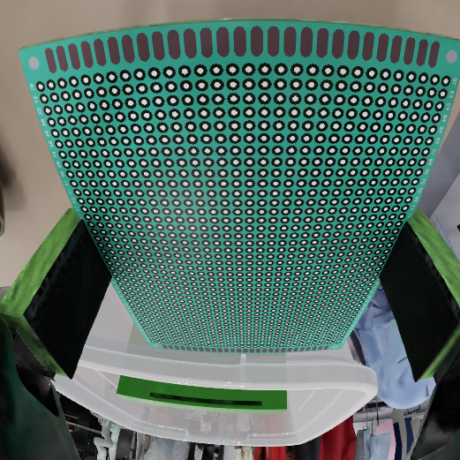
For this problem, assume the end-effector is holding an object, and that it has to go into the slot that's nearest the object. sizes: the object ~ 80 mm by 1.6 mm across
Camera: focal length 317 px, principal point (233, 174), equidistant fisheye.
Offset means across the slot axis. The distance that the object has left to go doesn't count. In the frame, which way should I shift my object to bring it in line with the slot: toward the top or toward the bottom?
top
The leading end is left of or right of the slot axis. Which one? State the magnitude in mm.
27.7 mm right
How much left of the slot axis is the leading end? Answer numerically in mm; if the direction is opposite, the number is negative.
-27.7
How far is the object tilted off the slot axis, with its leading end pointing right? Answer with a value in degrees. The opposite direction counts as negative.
1
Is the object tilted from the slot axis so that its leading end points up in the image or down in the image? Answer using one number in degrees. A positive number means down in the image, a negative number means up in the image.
0
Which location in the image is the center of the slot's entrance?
(204, 400)
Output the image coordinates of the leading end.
(245, 351)
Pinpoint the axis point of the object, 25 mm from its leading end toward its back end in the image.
(245, 326)
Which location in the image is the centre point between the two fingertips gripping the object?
(243, 223)
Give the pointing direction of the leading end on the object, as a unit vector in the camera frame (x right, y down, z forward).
[0.03, 0.80, 0.60]
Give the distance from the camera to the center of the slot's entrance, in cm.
24.8 cm
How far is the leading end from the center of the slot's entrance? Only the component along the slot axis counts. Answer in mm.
Hard to tell from nearly end-on: probably 98 to 124 mm. A look from the side would settle it.
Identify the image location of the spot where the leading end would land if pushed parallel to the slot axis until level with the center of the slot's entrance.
(243, 404)
